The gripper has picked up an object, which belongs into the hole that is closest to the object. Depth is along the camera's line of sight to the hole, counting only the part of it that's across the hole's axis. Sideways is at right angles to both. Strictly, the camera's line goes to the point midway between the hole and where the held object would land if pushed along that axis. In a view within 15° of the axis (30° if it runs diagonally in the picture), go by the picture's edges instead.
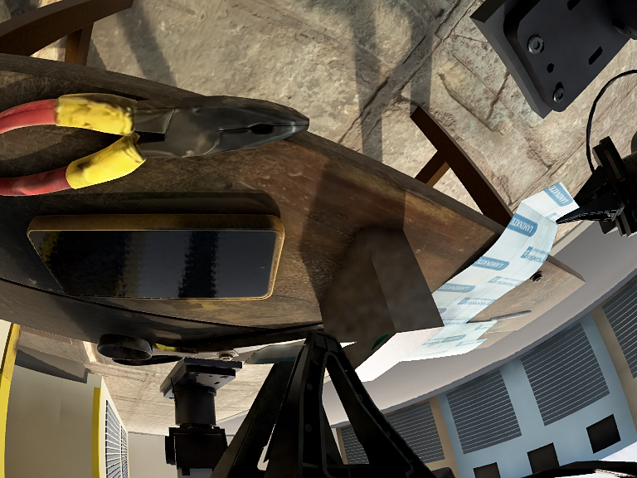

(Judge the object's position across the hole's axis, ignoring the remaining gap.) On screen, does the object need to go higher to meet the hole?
Yes
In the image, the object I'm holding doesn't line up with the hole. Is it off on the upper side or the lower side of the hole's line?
lower
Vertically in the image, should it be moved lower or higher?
Higher
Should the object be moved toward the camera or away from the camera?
away from the camera
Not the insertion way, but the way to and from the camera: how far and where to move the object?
10 mm farther from the camera
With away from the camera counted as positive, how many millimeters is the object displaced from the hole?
-10 mm
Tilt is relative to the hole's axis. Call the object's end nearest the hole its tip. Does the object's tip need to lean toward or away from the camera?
It needs to lean toward the camera.
